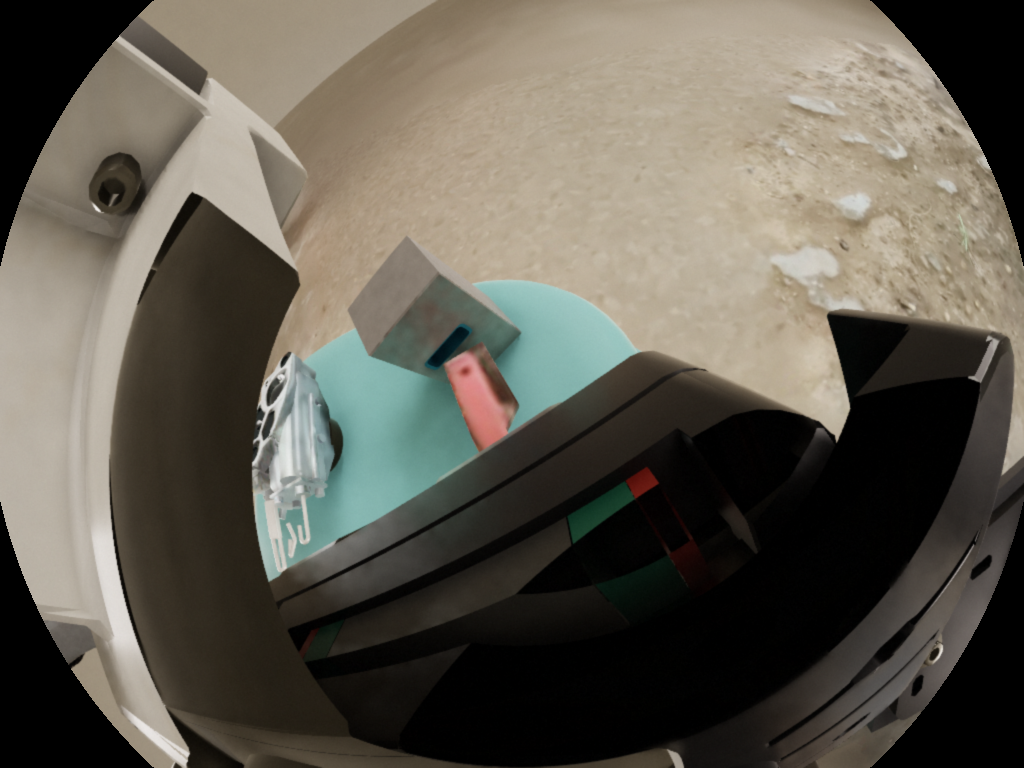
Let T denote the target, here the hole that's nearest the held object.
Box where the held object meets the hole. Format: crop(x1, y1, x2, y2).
crop(400, 320, 550, 470)
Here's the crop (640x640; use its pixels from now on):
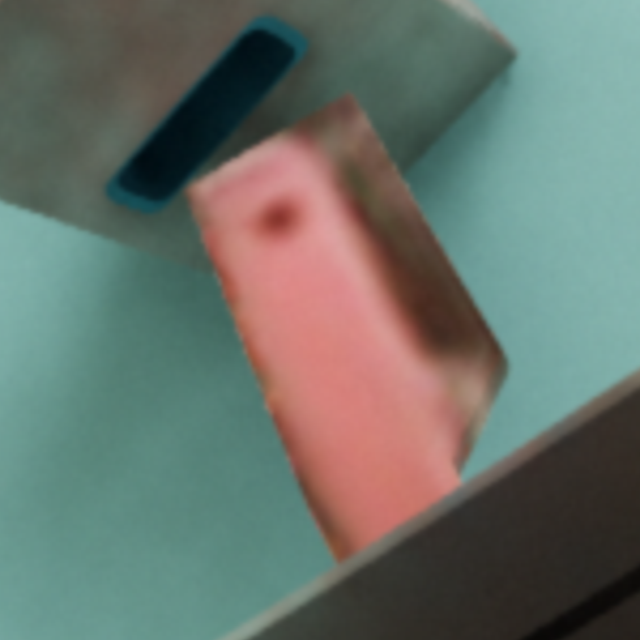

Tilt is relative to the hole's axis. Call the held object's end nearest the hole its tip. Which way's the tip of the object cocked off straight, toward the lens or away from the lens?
Away

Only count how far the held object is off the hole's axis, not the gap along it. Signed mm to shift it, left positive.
3 mm

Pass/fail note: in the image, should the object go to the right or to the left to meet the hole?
To the left

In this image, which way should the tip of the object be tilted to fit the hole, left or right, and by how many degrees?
Left, 7 degrees

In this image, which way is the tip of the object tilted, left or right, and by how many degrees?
Right, 7 degrees

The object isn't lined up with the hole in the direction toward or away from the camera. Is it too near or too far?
Too far

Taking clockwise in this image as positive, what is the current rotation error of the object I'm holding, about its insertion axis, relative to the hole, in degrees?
+23°

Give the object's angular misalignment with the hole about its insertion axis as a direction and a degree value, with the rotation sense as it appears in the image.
clockwise 23 deg
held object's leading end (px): (270, 147)
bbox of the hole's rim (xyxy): [110, 23, 302, 205]
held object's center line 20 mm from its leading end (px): (356, 313)
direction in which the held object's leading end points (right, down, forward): [-0.43, -0.74, 0.52]
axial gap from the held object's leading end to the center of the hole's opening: 3 mm
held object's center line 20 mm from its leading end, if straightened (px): (386, 300)
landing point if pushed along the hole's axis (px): (255, 127)
